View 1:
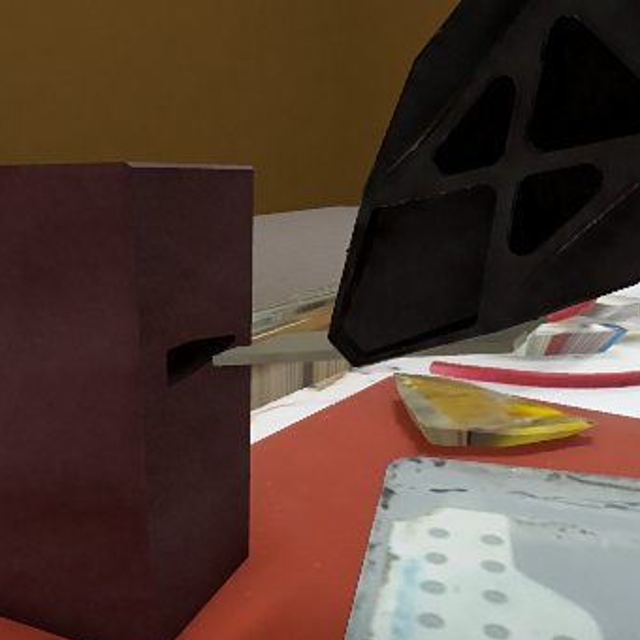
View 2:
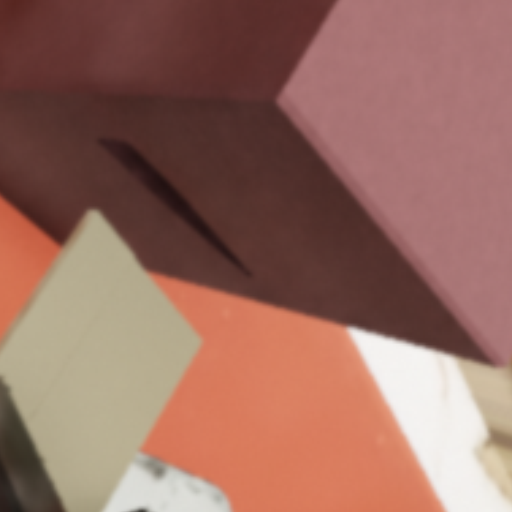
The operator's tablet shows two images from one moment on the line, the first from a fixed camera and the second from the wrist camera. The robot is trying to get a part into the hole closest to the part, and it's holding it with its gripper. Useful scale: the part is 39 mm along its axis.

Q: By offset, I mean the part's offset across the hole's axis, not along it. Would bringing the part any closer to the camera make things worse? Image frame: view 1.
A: Yes
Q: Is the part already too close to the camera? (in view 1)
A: Yes
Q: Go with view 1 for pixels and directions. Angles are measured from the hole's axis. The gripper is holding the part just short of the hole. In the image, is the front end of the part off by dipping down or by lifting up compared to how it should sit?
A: down
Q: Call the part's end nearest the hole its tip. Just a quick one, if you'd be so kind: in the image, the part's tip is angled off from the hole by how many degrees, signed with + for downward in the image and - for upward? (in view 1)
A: +7°
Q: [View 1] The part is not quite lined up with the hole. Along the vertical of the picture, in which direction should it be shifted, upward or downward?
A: Downward
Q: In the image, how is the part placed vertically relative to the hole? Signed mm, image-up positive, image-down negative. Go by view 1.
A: +1.4 mm
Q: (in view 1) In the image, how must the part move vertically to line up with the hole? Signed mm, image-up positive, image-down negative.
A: -1.4 mm
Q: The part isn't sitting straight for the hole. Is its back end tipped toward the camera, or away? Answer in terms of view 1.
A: Toward
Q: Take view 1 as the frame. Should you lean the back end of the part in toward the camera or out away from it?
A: away
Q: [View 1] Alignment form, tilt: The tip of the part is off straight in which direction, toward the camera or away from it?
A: The tip is off straight by 10° away from the camera.
